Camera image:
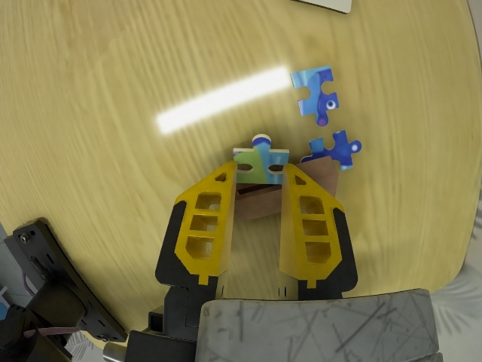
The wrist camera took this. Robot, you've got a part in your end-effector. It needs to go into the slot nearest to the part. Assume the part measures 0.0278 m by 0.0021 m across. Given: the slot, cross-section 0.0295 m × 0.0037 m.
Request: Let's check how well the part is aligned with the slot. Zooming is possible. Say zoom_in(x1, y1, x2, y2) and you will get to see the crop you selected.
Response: zoom_in(200, 120, 300, 220)
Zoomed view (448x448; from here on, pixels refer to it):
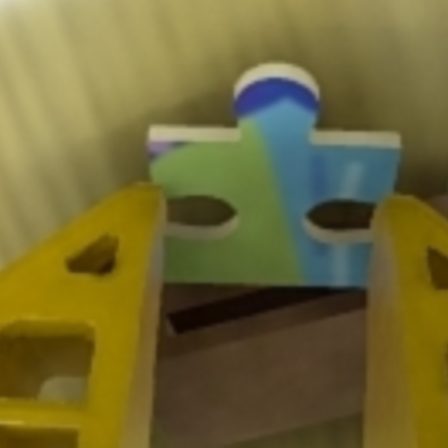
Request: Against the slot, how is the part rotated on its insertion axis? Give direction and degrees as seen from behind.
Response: Clockwise 11°
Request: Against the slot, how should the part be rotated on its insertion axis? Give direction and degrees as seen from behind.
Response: Anticlockwise 11°
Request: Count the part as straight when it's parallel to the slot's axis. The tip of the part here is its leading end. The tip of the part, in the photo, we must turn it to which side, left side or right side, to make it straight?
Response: right
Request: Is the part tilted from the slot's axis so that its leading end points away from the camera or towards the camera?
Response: Away
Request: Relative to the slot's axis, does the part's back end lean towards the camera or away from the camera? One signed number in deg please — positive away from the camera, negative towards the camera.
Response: -4
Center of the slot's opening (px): [271, 298]
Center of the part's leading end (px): [267, 278]
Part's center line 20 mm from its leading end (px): [272, 186]
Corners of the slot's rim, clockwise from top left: [165, 314], [374, 260], [380, 282], [168, 336]
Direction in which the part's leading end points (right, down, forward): [0.04, 0.54, 0.84]
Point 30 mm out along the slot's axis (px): [222, 162]
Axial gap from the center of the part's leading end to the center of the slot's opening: 4.8 mm
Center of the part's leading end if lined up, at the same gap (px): [264, 280]
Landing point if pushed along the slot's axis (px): [274, 297]
